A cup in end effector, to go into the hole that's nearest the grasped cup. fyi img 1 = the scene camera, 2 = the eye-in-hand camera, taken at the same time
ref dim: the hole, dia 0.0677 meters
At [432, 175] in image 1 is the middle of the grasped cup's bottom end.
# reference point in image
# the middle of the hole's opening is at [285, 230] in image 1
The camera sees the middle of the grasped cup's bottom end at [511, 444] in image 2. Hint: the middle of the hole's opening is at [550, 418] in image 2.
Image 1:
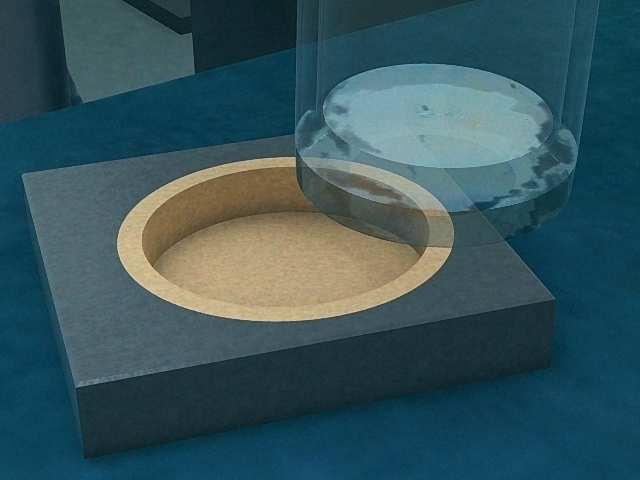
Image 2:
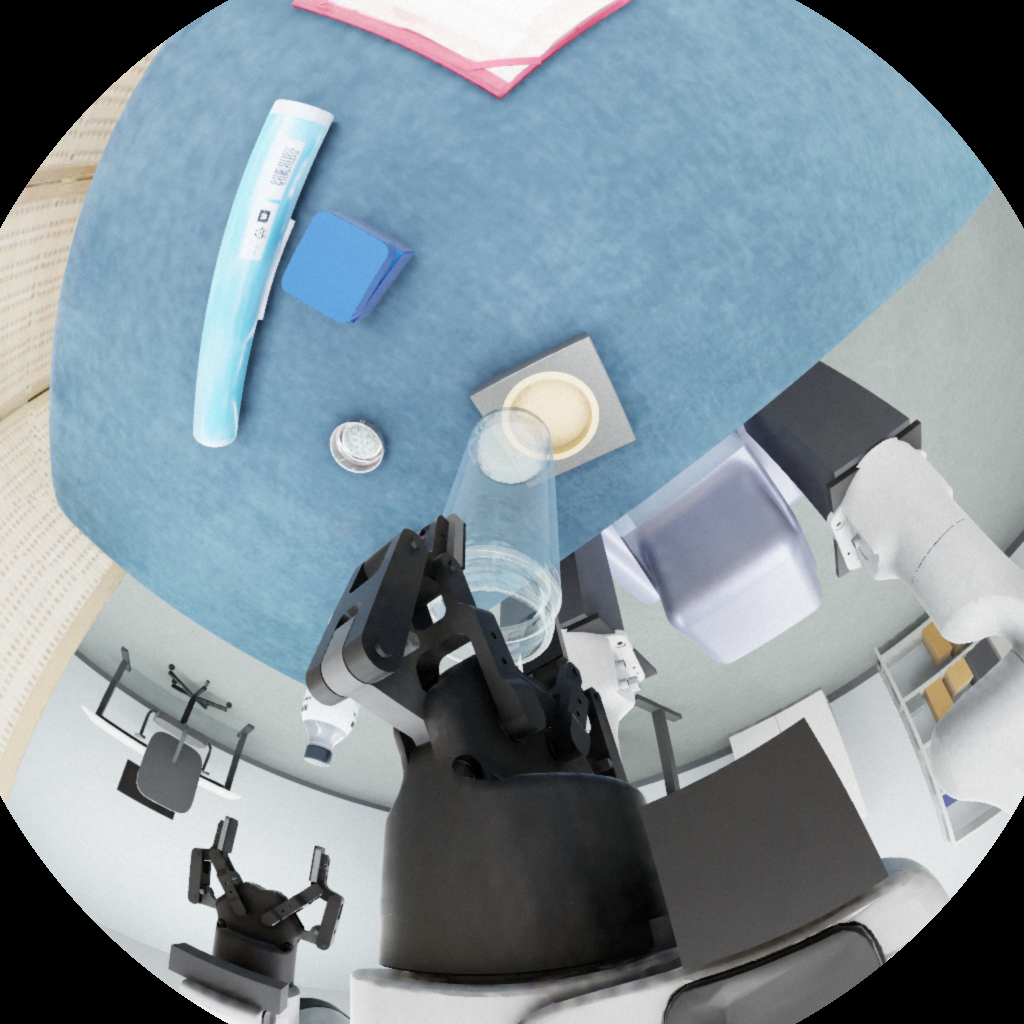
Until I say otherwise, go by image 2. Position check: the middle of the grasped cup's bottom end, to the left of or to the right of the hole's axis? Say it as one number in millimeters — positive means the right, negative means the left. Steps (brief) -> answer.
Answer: Leading end at [511, 444], hole at [550, 418]
Gap along the axis ≈ 7.0 mm
Pushed straight in, it lands at [511, 440]
Its miss has a component of 41.3 px to the left
Scale that way ≈ 1.23 px/mm
Offset = 41.3 / 1.23 = 33.6 mm
Answer: -33.6
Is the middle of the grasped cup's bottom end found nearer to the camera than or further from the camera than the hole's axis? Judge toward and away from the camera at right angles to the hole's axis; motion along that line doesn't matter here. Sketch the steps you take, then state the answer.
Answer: Image 2: leading end at [511, 444], hole at [550, 418]
Image 1: leading end at [432, 175], hole at [285, 230]
Let g be the gap along the axis, d the offset away from image 2's camera, and s the offset to the right in image 2
s ≈ -33.7 mm
In image 2 it looks 14.7 mm out along the axis: 0.41 g + 0.9 d + 0.11 s = 14.7
In image 1 it looks 11.9 mm out along the axis: 0.88 g + 0.48 d + 0.07 s = 11.9
Solving: g = 6.7 mm, d = 17.4 mm
Answer: Further
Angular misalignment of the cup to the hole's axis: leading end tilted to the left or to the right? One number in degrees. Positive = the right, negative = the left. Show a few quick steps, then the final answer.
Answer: Leading end at [511, 444]
50 mm back along its center line: [507, 474]
If it were straight, that would be at [510, 477]
The difference has a component of 3.4 px to the left
At about 1.41 px/mm, that's 3.4 / 1.41 = 2.4 mm
Its tail end leans asin(2.4 / 50) = 3° that way, so its leading end points to the right
Answer: +3
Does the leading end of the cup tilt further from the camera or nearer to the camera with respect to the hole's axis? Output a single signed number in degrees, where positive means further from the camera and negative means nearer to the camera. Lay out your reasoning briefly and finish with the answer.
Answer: If it were straight, the cup would be seen about 28° from end-on
It's seen about 26° from end-on
Its tail end leans 28 - 26 = 2° nearer to the camera, so its leading end points further from the camera
Answer: +2
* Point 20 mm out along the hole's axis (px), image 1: [283, 154]
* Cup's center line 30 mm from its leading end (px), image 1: [441, 62]
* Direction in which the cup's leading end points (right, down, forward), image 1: [-0.02, 0.85, 0.53]
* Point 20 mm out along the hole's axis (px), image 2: [552, 428]
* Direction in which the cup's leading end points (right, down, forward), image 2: [0.05, -0.57, 0.82]
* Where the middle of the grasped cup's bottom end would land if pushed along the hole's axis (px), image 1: [432, 201]
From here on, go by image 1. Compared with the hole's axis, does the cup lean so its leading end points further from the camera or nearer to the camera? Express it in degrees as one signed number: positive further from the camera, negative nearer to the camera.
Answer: +3
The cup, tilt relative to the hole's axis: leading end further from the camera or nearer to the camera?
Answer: Further
